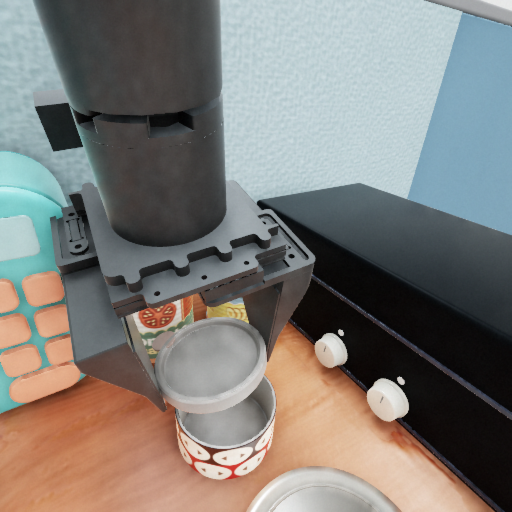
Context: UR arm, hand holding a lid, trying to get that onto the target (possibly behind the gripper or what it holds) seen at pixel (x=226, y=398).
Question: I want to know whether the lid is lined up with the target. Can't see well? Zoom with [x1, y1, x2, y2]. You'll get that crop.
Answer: [100, 282, 330, 512]
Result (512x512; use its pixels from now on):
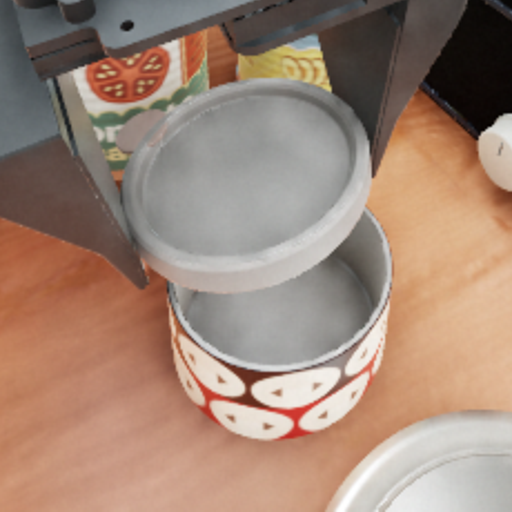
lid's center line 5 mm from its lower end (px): x=247, y=169
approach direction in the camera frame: [-0.06, 0.87, 0.49]
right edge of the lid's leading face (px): x=371, y=164

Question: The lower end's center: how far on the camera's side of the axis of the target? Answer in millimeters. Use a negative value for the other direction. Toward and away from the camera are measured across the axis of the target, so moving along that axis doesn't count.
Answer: -9.0

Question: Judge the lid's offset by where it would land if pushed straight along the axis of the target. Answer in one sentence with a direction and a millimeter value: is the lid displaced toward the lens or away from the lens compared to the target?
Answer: It is displaced 9.0 mm away from the lens.
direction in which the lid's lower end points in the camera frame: [0.10, 0.86, 0.49]
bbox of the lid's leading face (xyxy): [128, 98, 371, 294]

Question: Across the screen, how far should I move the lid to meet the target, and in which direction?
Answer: 8.4 mm to the right
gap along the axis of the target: 20.8 mm
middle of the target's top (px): x=281, y=259

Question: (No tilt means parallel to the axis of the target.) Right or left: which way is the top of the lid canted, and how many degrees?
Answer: Left, 9 degrees

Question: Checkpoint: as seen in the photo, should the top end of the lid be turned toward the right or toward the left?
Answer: right
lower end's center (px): x=251, y=182
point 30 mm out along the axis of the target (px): x=282, y=183
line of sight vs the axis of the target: 37 degrees
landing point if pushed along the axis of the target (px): x=251, y=233
